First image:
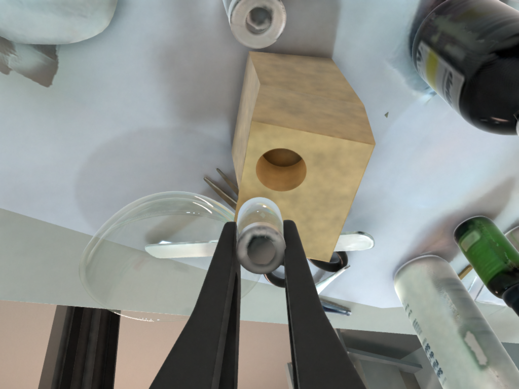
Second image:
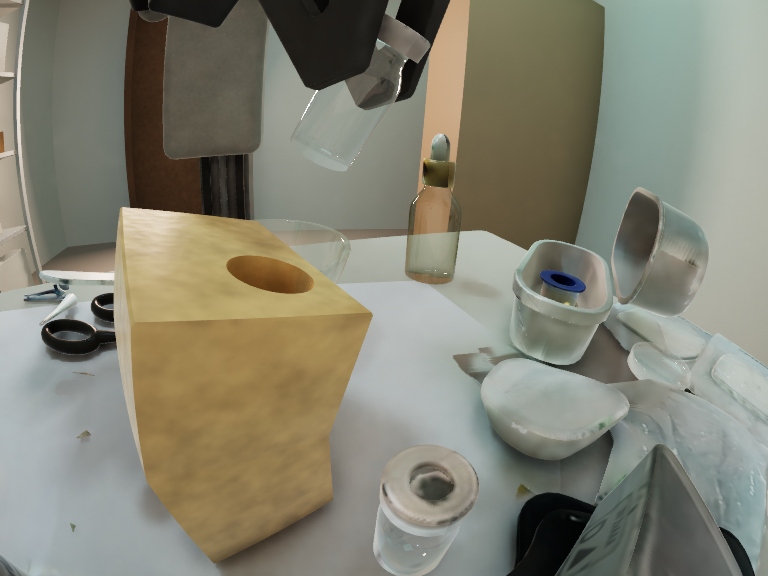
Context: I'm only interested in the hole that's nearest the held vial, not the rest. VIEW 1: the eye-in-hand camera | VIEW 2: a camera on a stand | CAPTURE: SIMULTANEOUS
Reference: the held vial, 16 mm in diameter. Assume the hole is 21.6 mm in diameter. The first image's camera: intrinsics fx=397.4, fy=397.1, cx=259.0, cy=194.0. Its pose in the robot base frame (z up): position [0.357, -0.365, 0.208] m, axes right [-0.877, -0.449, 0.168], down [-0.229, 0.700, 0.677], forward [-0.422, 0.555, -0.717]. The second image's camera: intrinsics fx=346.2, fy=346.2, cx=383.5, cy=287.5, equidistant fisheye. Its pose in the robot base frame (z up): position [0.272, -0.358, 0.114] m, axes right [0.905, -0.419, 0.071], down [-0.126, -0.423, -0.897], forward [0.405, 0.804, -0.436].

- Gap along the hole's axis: 30.0 mm
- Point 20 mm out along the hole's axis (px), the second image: (293, 190)
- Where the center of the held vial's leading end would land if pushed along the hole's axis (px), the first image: (265, 174)
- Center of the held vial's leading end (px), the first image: (259, 218)
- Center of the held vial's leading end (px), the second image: (320, 151)
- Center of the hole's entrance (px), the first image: (281, 170)
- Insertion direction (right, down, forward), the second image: [-0.33, 0.90, 0.30]
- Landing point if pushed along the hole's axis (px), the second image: (286, 268)

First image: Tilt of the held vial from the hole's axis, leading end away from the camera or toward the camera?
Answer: Away

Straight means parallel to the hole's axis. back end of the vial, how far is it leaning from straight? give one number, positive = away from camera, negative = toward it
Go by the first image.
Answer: -24°
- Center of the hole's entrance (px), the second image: (270, 272)

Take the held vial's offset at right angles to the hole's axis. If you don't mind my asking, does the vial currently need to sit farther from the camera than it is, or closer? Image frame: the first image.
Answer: closer

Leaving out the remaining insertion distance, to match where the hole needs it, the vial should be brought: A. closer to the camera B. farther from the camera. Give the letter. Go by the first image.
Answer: A
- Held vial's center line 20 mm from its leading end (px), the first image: (260, 235)
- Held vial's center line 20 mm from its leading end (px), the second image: (366, 79)

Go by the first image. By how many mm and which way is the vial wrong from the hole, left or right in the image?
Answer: 6.2 mm left

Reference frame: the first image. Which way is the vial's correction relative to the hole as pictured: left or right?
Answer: Right

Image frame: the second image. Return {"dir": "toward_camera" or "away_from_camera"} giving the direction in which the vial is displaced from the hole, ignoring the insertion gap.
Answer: {"dir": "away_from_camera"}
